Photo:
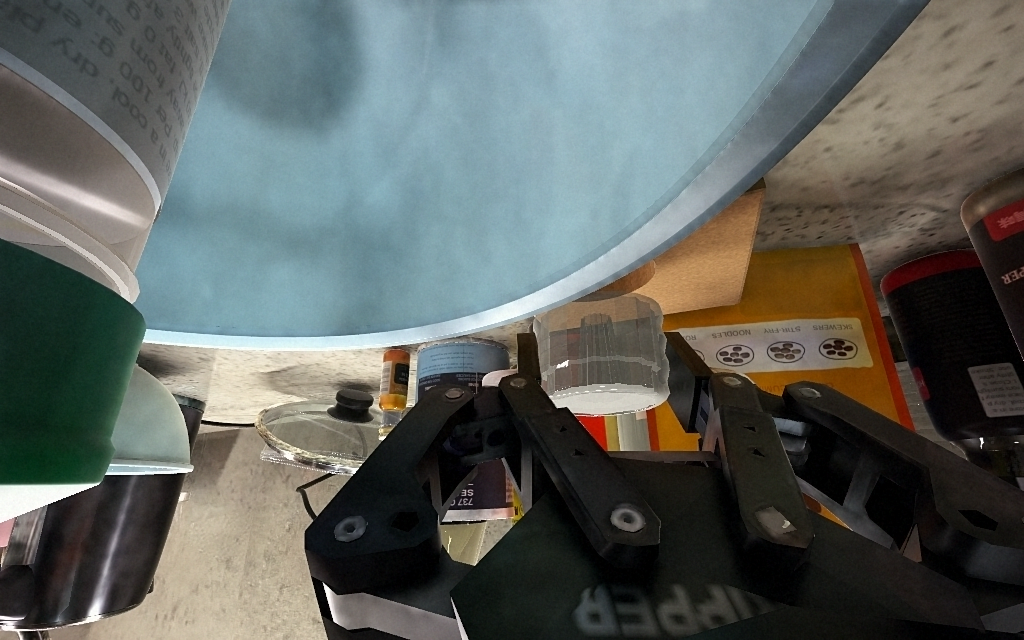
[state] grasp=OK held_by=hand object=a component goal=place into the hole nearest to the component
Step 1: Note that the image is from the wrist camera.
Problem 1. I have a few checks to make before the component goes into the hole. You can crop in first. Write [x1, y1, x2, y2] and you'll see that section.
[480, 190, 720, 430]
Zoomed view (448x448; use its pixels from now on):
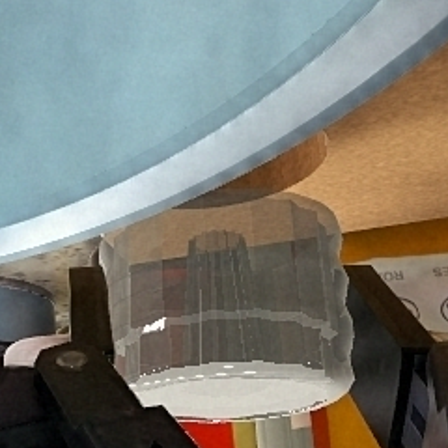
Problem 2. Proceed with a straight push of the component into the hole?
No. Tilt the component's rear end 2.2 degrees farther from the camera, pivoting on its leading end. Shift the component 3 mm farther from the camera. Then push it straight in.
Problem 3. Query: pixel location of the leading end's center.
(216, 239)
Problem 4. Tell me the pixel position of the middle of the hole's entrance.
(209, 163)
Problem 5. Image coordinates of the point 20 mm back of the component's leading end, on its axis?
(224, 329)
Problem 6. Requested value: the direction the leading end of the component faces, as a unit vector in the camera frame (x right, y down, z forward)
[0.00, -0.92, 0.40]
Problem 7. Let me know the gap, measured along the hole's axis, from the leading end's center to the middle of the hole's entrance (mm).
20
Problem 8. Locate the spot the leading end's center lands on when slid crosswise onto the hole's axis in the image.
(217, 244)
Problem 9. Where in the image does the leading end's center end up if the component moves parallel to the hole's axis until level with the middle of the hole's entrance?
(208, 158)
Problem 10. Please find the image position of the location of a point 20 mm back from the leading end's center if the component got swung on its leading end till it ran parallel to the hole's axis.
(225, 330)
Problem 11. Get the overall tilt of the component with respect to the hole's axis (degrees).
2.3
